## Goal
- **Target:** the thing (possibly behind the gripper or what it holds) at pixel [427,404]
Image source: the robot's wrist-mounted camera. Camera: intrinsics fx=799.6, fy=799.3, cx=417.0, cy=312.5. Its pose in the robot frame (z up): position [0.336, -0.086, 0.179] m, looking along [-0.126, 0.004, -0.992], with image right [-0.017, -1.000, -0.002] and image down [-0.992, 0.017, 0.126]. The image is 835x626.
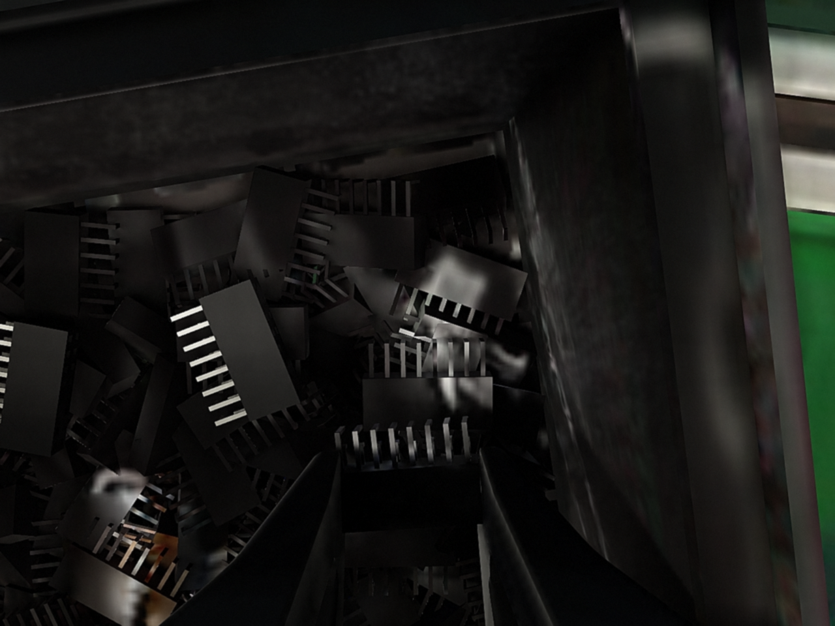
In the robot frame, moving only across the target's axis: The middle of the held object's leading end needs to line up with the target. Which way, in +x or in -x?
+x

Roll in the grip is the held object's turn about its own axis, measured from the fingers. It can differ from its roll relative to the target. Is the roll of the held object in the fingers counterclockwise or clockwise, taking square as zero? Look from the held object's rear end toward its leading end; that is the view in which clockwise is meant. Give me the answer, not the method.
counterclockwise

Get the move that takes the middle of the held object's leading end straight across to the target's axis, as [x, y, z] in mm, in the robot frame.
[6.2, -3.0, 0.0]

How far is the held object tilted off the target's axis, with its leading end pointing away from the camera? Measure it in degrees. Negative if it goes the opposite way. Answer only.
2

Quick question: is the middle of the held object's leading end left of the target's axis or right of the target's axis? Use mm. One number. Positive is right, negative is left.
-2.9

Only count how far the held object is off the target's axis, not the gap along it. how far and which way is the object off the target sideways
2.9 mm left

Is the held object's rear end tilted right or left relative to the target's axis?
left

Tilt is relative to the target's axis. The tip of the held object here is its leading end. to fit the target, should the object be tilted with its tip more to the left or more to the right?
left

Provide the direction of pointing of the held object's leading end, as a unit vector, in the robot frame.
[-0.04, -0.11, -0.99]

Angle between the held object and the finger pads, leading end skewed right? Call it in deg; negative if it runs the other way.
8

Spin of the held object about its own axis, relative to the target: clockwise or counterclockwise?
counterclockwise

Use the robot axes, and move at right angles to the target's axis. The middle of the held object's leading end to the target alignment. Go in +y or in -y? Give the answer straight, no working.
-y

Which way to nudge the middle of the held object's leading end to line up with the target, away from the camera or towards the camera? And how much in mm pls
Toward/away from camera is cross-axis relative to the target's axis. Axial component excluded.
towards, 6.3 mm

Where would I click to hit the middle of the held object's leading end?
(408, 469)

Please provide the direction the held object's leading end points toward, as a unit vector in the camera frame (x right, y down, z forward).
[0.11, -0.09, 0.99]

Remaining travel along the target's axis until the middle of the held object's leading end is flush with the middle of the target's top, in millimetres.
Hard to tell from nearly end-on: probably 11 to 25 mm. A side view would help.

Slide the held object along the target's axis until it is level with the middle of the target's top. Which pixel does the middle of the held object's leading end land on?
(409, 442)
